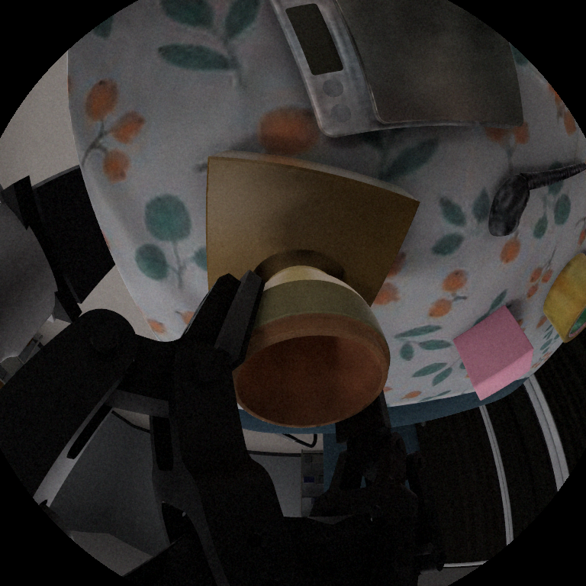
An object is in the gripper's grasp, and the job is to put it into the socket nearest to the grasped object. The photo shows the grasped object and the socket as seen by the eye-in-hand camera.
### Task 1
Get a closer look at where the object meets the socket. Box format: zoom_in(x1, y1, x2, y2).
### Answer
zoom_in(190, 240, 430, 480)
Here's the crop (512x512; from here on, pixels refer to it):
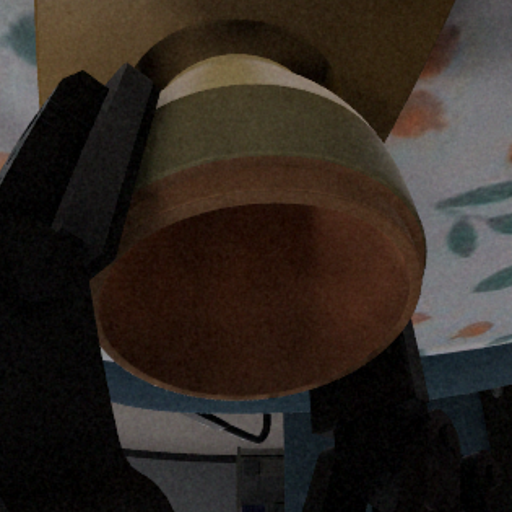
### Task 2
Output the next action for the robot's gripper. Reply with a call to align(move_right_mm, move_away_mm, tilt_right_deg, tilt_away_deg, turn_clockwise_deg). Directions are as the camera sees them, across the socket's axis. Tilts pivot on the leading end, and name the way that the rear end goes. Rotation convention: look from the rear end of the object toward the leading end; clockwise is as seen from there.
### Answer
align(-0.4, 1.3, -4, 11, 0)
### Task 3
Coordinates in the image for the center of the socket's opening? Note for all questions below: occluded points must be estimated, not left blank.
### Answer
(233, 116)
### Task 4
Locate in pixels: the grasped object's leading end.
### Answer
(235, 131)
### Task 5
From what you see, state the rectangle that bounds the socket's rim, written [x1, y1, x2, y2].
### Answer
[123, 19, 343, 189]
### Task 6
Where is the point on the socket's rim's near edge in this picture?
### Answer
(234, 19)
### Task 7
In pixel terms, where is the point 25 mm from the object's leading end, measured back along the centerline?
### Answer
(242, 196)
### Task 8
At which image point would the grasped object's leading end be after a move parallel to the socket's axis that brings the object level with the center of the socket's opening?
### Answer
(235, 112)
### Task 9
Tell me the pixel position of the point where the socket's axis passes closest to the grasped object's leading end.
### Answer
(233, 135)
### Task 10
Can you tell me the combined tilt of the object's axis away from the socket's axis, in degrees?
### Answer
12
